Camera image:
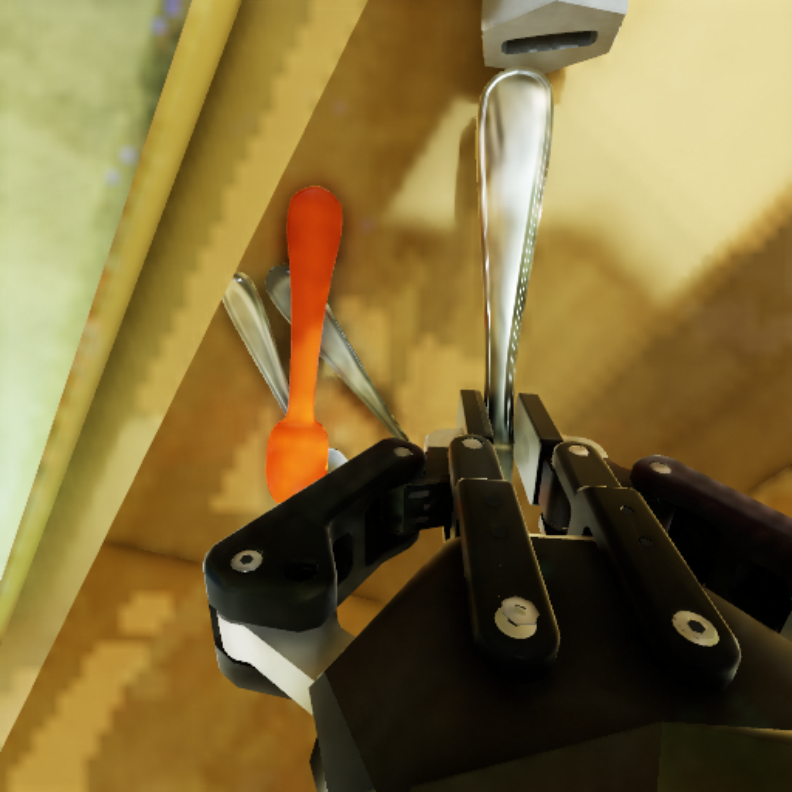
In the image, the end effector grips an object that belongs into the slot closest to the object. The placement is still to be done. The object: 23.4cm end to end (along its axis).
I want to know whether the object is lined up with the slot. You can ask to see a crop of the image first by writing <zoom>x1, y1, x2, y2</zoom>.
<zoom>320, 0, 700, 380</zoom>
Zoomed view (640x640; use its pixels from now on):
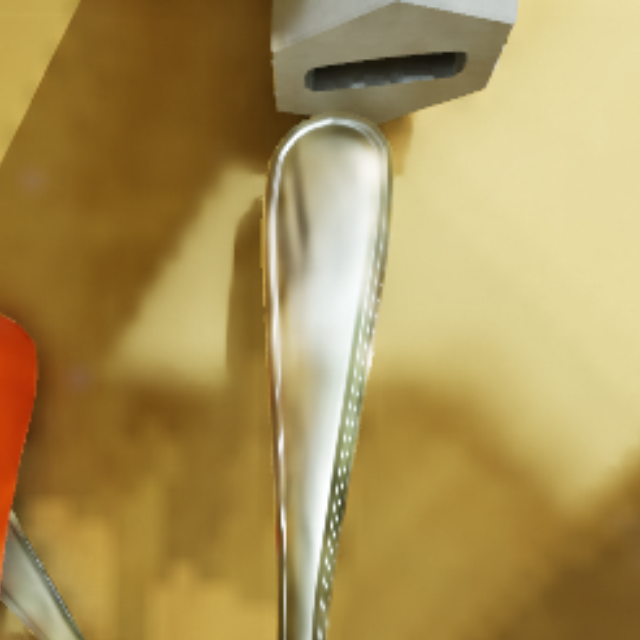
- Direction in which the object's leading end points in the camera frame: [0.01, -0.98, -0.22]
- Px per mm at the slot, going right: 6.4
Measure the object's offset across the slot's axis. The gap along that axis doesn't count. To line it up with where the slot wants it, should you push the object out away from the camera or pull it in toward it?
Pull in
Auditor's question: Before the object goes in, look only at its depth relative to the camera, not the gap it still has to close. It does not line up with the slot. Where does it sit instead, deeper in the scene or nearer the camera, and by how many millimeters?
Deeper in the scene, 7 mm
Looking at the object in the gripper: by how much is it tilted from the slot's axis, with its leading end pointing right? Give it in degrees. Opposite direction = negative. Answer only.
1
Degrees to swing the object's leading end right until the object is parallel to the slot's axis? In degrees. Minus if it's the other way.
-1
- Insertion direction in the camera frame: [-0.01, -0.98, -0.21]
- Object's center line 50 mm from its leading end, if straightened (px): x=319, y=412
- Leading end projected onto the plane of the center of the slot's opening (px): x=333, y=97
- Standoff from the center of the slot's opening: 3 mm
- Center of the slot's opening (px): x=383, y=71
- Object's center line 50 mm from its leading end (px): x=315, y=412
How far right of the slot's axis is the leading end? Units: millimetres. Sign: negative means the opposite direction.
-8
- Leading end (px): x=332, y=117
